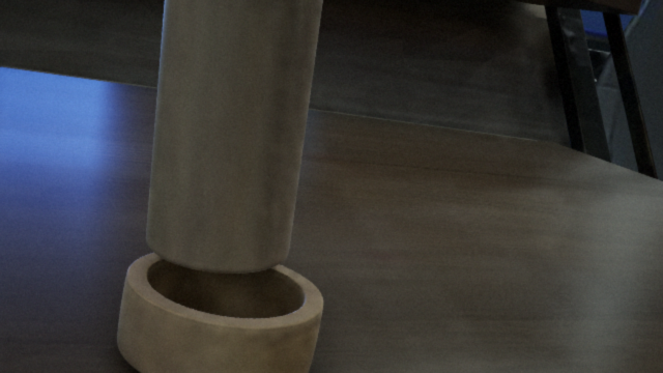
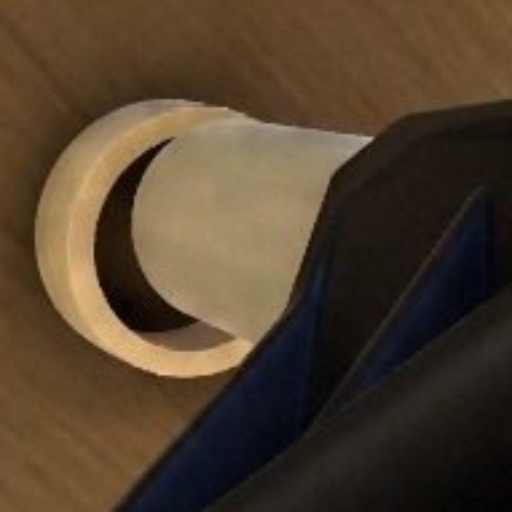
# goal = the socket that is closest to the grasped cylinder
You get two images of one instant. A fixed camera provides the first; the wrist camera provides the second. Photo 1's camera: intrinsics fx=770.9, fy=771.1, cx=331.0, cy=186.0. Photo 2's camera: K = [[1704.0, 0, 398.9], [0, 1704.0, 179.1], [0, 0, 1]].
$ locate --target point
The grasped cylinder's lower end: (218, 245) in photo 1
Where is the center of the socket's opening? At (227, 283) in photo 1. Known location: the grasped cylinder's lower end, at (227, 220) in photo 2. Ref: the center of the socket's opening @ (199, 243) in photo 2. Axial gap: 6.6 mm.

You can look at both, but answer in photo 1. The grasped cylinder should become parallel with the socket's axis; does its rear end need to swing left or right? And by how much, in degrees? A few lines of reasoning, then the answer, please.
Leading end at (218, 245)
30 mm back along its center line: (234, 103)
If it were straight, that would be at (243, 103)
The difference has a component of 9.2 px left
At about 5.12 px/mm, that's 9.2 / 5.12 = 1.8 mm
Its rear end leans asin(1.8 / 30) = 3° that way, so its leading end points right
Final answer: 3° right

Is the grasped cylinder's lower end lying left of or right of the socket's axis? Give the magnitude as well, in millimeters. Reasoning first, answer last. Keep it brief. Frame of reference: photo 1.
Leading end at (218, 245), socket at (227, 283)
Gap along the axis ≈ 6.6 mm
Pushed straight in, it lands at (212, 275)
Its miss has a component of 16.0 px left
Scale that way ≈ 4.86 px/mm
Offset = 16.0 / 4.86 = 3.3 mm
Final answer: 3.3 mm left

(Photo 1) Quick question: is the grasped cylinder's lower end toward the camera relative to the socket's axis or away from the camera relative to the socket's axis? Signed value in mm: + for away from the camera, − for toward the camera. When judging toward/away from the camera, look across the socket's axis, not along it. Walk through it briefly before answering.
Photo 1: leading end at (218, 245), socket at (227, 283)
Photo 2: leading end at (227, 220), socket at (199, 243)
Let g be the gap along the axis, d the offset away from photo 1's camera, and s the offset to the right in photo 1
s ≈ -3.3 mm
In photo 1 it looks 7.3 mm out along the axis: 0.93 g + 0.36 d = 7.3
In photo 2 it looks -4.5 mm across the axis (down is positive): -0.72 d + 0.69 s = -4.5
Solving: g = 6.7 mm, d = 3.1 mm
Final answer: 3.1

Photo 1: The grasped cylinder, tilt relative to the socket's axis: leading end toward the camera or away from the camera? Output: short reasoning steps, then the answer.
If it were straight, the grasped cylinder would be seen about 71° from end-on
It's seen about 68° from end-on
Its rear end leans 71 - 68 = 3° toward the camera, so its leading end points away from the camera
Final answer: away
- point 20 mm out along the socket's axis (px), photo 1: (244, 190)
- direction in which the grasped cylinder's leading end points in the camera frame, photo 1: [-0.15, 0.95, 0.28]
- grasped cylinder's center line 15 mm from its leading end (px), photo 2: (266, 232)
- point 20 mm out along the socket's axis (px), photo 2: (259, 264)
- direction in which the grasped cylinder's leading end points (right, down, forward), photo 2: [-0.44, -0.09, 0.89]
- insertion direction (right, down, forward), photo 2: [-0.51, -0.12, 0.85]
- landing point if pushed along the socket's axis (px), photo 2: (208, 214)
